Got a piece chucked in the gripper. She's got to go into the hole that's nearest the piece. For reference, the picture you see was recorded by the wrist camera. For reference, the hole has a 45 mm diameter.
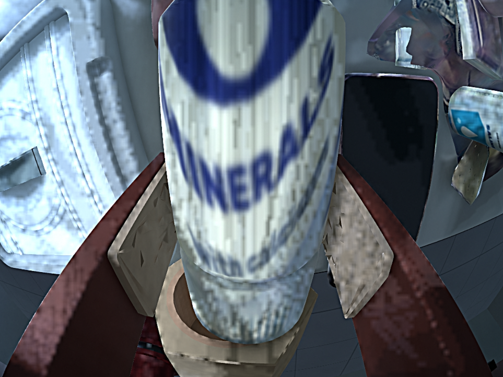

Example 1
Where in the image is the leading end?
(248, 298)

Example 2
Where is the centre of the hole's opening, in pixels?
(229, 291)

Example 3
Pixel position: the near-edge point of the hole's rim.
(228, 341)

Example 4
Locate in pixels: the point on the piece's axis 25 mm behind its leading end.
(249, 250)

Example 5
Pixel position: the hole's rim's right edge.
(286, 290)

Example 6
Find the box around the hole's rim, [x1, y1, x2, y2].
[173, 255, 286, 340]

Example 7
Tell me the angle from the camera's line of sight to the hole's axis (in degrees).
39.1

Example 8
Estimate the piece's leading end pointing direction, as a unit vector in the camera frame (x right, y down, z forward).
[0.00, 0.92, 0.39]

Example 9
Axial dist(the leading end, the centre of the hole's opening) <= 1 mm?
yes

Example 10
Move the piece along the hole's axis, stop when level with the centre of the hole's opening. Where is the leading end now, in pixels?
(248, 298)

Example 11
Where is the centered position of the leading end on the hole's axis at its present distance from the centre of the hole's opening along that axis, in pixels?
(229, 291)

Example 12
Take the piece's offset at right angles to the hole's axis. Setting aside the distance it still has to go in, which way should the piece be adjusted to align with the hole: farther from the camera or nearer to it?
Farther

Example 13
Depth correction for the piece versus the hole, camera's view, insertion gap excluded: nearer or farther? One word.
farther

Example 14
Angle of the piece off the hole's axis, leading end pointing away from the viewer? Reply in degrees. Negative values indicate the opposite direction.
+0.4
